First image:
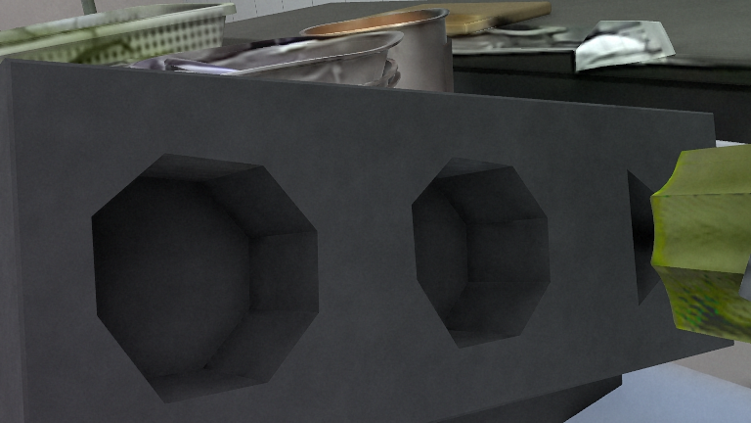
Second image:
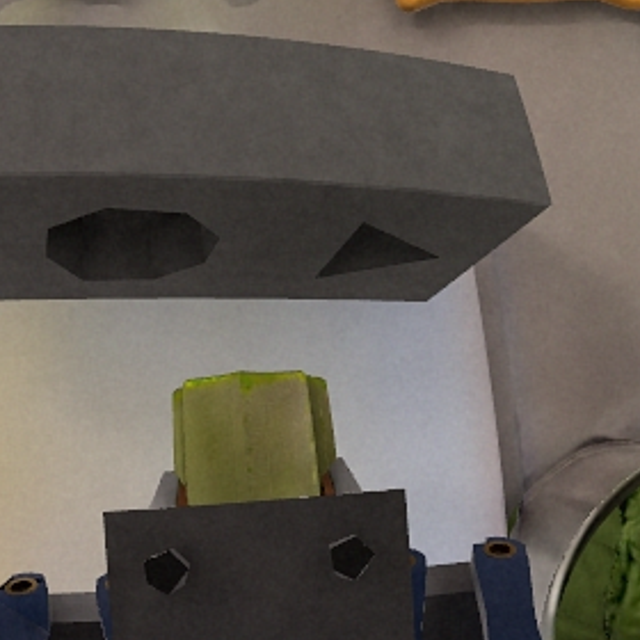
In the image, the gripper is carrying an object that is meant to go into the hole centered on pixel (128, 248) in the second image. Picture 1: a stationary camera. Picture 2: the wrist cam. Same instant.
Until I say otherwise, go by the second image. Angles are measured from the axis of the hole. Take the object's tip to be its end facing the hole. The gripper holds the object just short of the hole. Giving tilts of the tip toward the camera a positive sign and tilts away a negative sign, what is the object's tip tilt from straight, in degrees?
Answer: +5°
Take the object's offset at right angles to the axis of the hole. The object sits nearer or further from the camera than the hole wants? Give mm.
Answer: Further, 6 mm.
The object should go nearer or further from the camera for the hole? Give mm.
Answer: Nearer, 6 mm.
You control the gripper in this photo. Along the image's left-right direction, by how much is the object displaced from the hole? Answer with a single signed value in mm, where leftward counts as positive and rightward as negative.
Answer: -27 mm
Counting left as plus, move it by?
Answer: 27 mm
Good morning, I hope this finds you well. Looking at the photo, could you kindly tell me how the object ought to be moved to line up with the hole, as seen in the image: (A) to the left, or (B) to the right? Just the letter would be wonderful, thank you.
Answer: A
